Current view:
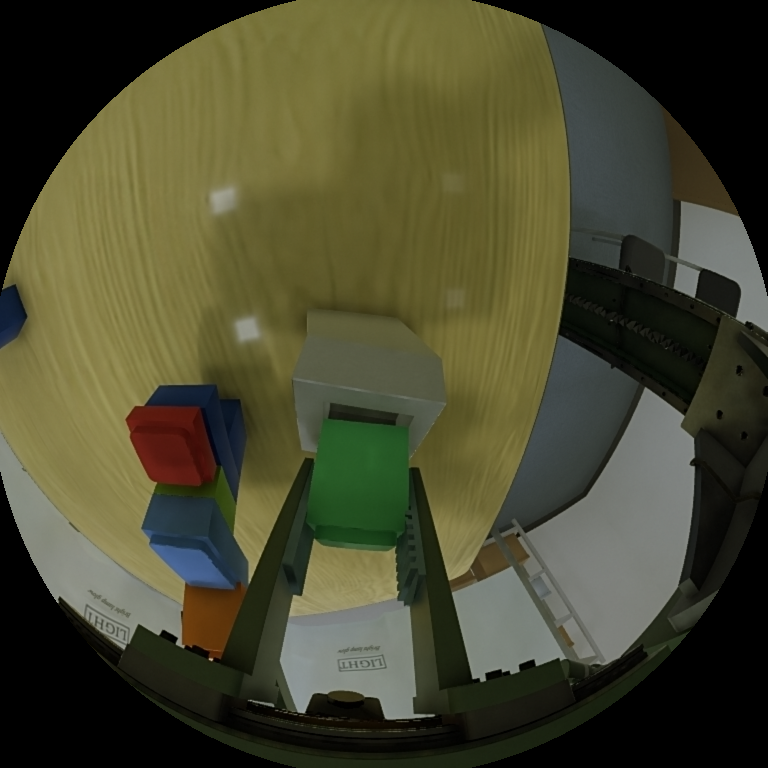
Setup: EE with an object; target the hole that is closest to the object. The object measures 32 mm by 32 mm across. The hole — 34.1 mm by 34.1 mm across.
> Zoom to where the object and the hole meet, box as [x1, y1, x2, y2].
[270, 340, 500, 570]
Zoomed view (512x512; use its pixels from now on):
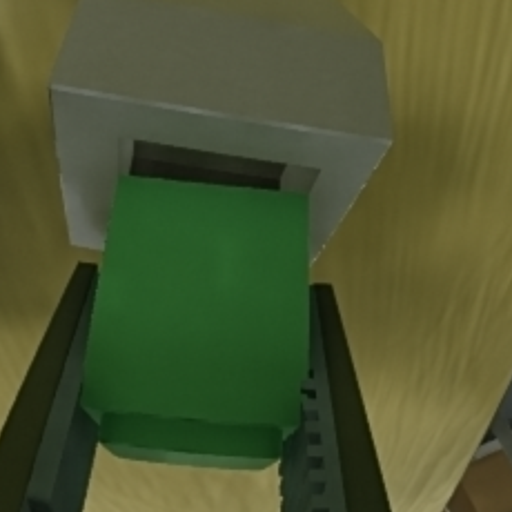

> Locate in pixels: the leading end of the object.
(209, 227)

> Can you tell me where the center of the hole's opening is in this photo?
(207, 203)

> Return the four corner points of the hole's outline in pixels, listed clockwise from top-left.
(117, 136), (321, 168), (277, 253), (117, 229)

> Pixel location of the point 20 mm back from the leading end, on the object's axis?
(200, 328)

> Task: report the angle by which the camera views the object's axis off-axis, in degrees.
63

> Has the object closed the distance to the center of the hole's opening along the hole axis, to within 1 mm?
No

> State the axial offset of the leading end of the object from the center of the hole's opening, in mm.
3.3

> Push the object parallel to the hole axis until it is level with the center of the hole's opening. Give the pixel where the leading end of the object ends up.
(211, 212)

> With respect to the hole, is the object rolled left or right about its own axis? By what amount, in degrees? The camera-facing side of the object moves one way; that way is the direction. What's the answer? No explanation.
5° left

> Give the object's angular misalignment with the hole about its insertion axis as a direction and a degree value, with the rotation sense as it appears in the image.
anticlockwise 5 deg

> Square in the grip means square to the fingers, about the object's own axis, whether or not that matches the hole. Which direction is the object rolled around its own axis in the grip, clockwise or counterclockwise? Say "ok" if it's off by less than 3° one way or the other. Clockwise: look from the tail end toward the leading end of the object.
ok

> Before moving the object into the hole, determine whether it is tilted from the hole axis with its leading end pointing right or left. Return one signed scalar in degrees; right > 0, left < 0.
-1

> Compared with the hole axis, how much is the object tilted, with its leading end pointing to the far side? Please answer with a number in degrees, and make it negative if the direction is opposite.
0

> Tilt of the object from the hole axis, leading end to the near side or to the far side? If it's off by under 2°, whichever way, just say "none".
none

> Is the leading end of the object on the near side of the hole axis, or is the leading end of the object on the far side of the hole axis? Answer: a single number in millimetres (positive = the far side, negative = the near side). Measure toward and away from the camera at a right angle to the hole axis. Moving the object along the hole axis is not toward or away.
+3.1
